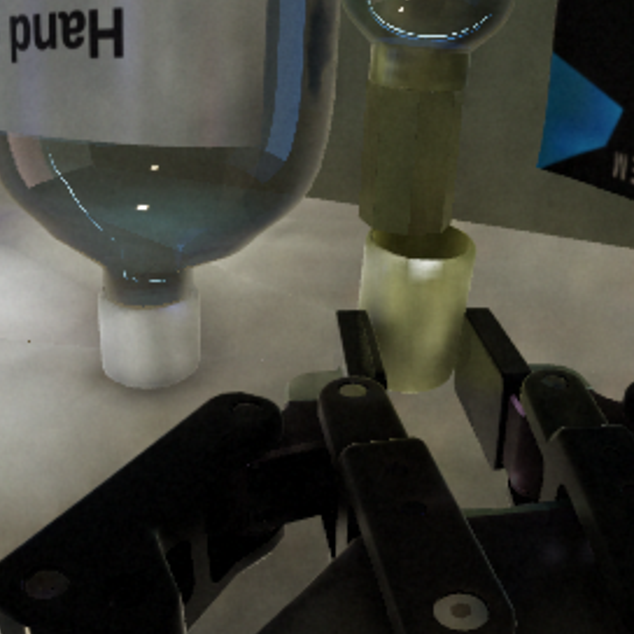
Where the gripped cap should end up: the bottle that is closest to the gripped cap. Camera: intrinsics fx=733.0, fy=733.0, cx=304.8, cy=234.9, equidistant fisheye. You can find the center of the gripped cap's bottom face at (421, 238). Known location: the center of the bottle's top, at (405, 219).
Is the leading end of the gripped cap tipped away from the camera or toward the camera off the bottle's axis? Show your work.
Leading end at (421, 238)
30 mm back along its center line: (408, 350)
If it were straight, that would be at (409, 356)
The difference has a component of 4.9 px away from the camera
At about 2.01 px/mm, that's 4.9 / 2.01 = 2.4 mm
Its rear end leans asin(2.4 / 30) = 5° that way, so its leading end points toward the camera
Final answer: toward
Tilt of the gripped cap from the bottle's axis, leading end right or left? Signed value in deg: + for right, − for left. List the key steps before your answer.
Leading end at (421, 238)
30 mm back along its center line: (408, 350)
If it were straight, that would be at (409, 356)
The difference has a component of 1.5 px left
At about 4.17 px/mm, that's 1.5 / 4.17 = 0.4 mm
Its rear end leans asin(0.4 / 30) = 1° that way, so its leading end points right
Final answer: 1
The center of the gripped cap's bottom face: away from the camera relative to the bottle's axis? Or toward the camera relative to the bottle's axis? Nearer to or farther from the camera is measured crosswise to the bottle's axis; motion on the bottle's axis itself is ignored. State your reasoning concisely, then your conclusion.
Leading end at (421, 238), bottle at (405, 219)
Gap along the axis ≈ 3.0 mm
Pushed straight on, it lands at (423, 225)
Its miss has a component of 3.8 px toward the camera
Scale that way ≈ 1.44 px/mm
Offset = 3.8 / 1.44 = 2.6 mm
Final answer: toward
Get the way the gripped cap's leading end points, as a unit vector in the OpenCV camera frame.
[0.03, -0.91, -0.42]
